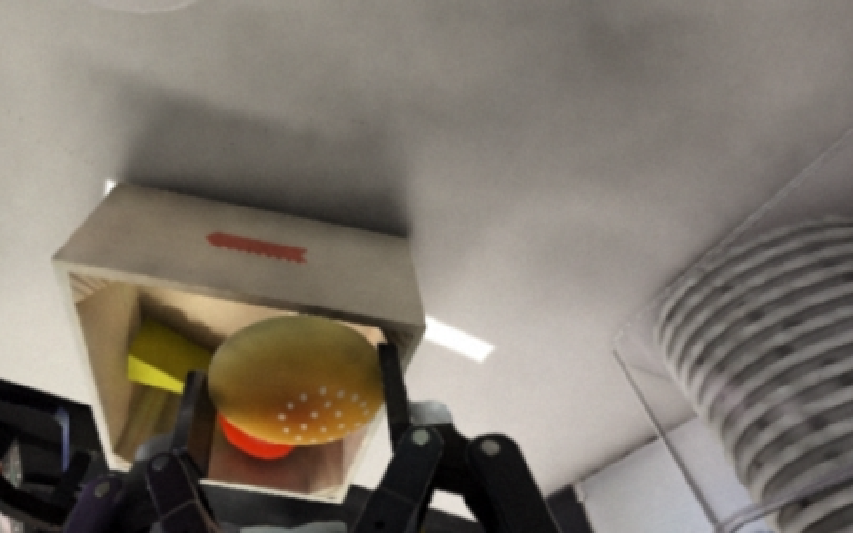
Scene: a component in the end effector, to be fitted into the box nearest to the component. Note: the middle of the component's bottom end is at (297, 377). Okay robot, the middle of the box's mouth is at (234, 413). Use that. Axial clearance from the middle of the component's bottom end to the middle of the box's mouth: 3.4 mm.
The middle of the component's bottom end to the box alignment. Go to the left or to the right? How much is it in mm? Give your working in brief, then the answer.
Leading end at (297, 377), box at (234, 413)
Gap along the axis ≈ 3.4 mm
Pushed straight in, it lands at (298, 371)
Its miss has a component of 55.3 px to the right
Scale that way ≈ 2.34 px/mm
Offset = 55.3 / 2.34 = 23.6 mm
Final answer: 23.6 mm left

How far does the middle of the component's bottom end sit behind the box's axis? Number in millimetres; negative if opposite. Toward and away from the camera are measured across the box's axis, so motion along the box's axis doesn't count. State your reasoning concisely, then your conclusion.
Leading end at (297, 377), box at (234, 413)
Gap along the axis ≈ 3.4 mm
Pushed straight in, it lands at (298, 371)
Its miss has a component of 51.3 px toward the viewer
Scale that way ≈ 1.55 px/mm
Offset = 51.3 / 1.55 = 33.1 mm
Final answer: -33.1

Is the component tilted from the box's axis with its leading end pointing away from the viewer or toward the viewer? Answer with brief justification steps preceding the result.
If it were straight, the component would be seen about 46° from end-on
It's seen about 49° from end-on
Its tail end leans 49 - 46 = 3° away from the viewer, so its leading end points toward the viewer
Final answer: Toward

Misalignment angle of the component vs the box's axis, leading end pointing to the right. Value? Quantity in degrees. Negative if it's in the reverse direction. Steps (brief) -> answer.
Leading end at (297, 377)
10 mm back along its center line: (297, 397)
If it were straight, that would be at (295, 396)
The difference has a component of 2.2 px to the right
At about 2.6 px/mm, that's 2.2 / 2.6 = 0.8 mm
Its tail end leans asin(0.8 / 10) = 5° that way, so its leading end points to the left
Final answer: -5

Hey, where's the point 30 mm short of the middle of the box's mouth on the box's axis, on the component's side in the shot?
(221, 469)
